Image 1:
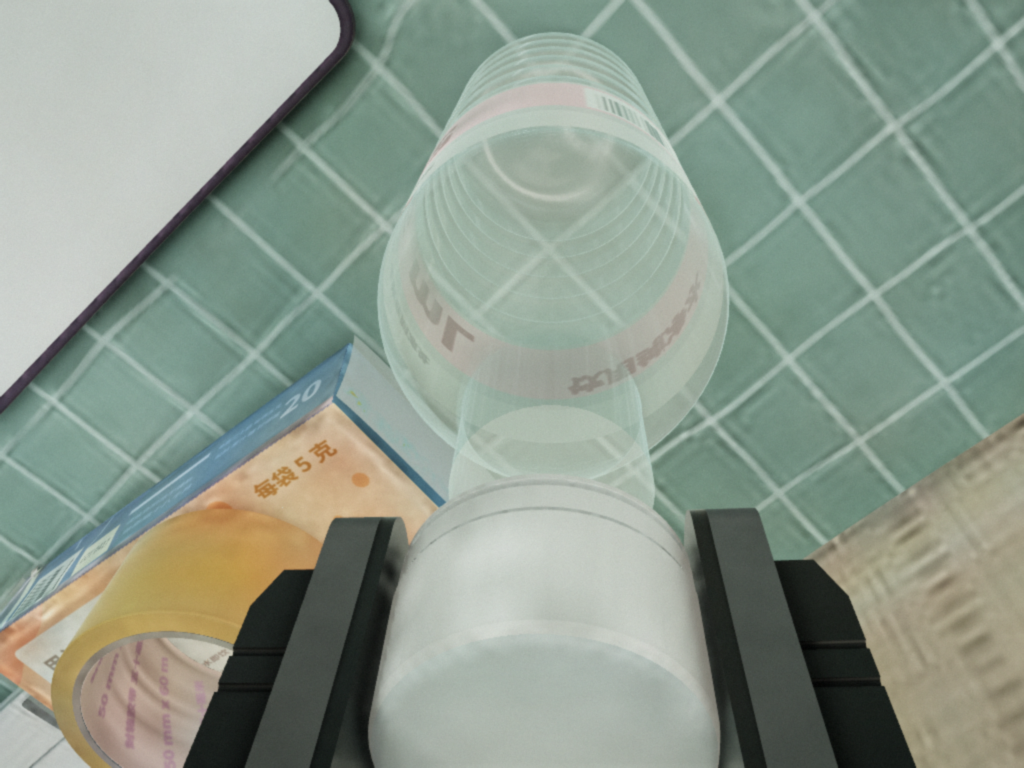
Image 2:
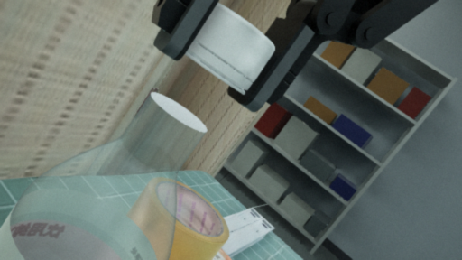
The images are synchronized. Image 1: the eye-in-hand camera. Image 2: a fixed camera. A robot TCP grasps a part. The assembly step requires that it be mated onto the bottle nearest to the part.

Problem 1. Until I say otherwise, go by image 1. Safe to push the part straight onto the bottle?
No. Swing the part's tail end 3° toward the viewer, pivoting on its leading end. Shift the part 1.6 mm away from the viewer. Then push it straight on.
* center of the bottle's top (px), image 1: (551, 495)
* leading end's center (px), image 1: (546, 589)
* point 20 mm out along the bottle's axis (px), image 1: (550, 602)
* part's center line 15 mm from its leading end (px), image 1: (544, 705)
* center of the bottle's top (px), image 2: (179, 111)
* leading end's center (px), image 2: (210, 71)
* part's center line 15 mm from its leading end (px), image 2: (233, 37)
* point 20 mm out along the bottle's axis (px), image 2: (209, 69)
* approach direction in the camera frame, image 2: [-0.58, 0.80, 0.17]
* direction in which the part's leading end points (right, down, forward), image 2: [-0.57, 0.81, 0.12]
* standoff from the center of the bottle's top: 19.9 mm
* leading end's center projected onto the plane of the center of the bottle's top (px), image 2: (181, 113)
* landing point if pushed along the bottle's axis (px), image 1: (547, 484)
